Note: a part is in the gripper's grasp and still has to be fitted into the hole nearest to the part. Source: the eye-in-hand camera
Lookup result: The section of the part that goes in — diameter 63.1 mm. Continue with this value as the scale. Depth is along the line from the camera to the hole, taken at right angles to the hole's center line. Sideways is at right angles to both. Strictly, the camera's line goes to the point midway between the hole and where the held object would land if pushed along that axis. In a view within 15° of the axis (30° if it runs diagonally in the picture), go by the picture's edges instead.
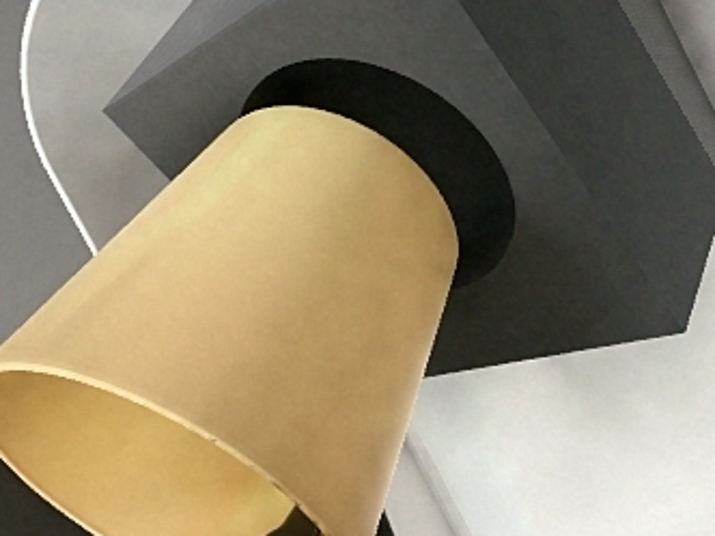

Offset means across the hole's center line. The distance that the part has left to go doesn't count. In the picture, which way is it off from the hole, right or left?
left
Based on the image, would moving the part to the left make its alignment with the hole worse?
Yes
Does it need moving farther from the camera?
No.
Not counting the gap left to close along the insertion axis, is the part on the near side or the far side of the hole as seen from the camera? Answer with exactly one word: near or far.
far
